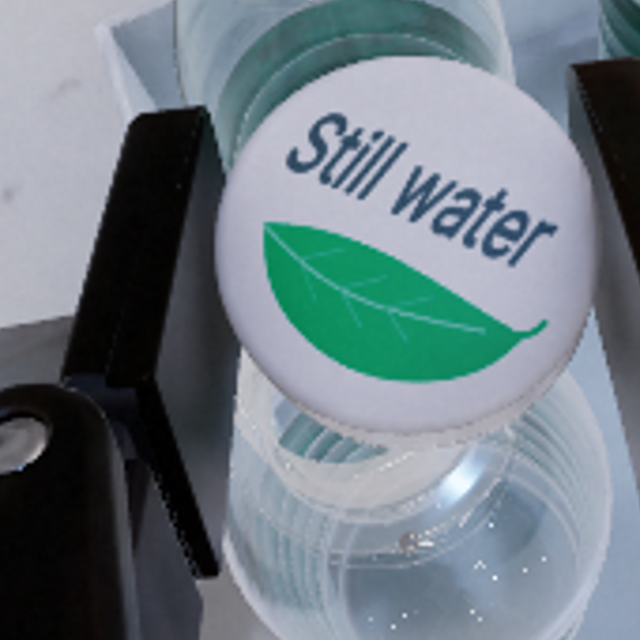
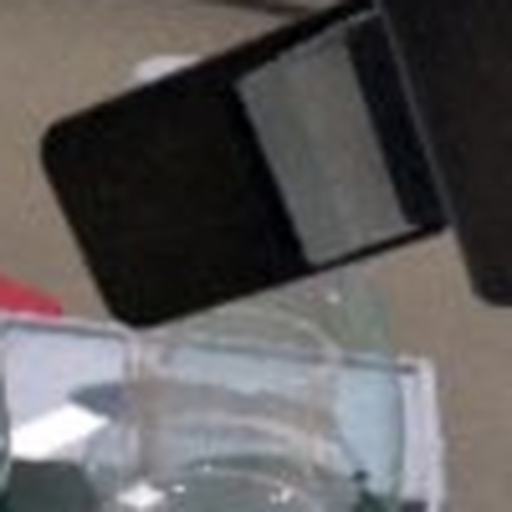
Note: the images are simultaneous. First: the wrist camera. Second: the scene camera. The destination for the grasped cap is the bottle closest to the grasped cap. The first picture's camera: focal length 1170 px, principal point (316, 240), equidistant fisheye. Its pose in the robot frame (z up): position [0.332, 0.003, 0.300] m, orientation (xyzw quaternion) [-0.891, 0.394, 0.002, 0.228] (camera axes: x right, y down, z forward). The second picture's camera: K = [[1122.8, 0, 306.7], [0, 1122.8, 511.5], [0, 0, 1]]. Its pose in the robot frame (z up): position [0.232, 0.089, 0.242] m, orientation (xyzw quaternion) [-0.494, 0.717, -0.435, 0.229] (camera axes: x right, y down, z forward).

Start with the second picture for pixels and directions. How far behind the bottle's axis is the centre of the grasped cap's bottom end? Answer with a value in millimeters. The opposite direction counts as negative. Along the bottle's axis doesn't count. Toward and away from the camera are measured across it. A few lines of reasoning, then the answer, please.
The second picture: leading end at (237, 232), bottle at (233, 343)
The first picture: leading end at (414, 273), bottle at (341, 357)
Let g be the gap along the axis, d the offset away from the second picture's camera, and s the offset to the right in the second picture
s ≈ -0.6 mm
In the second picture it looks 13.1 mm out along the axis: 0.92 g + 0.39 d = 13.1
In the first picture it looks 9.6 mm across the axis (right is positive): 1.0 d - 0.05 s = 9.6
Solving: g = 10.2 mm, d = 9.6 mm
=> +9.6

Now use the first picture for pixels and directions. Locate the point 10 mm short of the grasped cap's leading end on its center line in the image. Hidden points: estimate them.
(409, 250)

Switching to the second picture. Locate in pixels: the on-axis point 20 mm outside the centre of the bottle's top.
(246, 171)

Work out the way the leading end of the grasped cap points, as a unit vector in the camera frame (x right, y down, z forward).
[-0.30, 0.80, 0.52]

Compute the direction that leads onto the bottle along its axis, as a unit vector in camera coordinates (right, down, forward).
[-0.10, 0.85, 0.52]

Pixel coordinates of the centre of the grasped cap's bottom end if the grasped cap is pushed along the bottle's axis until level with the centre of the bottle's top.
(231, 312)

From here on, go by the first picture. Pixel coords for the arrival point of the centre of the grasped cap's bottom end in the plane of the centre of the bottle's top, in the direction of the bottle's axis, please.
(425, 311)

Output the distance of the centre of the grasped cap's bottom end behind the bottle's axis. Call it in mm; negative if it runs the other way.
+1.2

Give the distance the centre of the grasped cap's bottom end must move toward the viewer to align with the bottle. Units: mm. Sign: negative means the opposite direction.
+1.2
